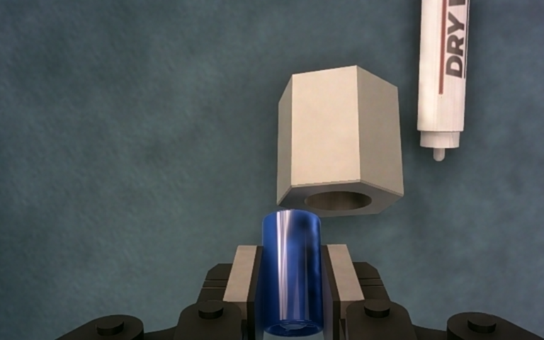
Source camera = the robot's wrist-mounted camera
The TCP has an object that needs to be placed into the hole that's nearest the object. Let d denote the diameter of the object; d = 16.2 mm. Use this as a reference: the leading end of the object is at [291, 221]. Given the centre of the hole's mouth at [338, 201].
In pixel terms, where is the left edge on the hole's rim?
[304, 201]
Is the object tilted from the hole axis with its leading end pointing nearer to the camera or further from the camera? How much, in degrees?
10° further
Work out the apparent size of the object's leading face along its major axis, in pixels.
58
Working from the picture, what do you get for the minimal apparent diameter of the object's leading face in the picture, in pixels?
24
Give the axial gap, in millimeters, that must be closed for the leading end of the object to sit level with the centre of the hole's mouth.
6.1 mm
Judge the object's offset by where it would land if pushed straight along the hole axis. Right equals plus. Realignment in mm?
13.2 mm
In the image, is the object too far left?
Yes
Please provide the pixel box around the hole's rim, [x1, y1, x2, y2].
[304, 191, 372, 210]
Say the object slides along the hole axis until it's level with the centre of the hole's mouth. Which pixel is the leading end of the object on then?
[291, 201]
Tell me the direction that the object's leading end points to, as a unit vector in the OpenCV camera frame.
[0.00, -0.87, 0.50]
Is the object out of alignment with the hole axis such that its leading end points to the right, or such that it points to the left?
Left
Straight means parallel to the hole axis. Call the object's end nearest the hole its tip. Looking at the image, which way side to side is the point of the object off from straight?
Left
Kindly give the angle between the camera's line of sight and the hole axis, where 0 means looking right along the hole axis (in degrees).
73
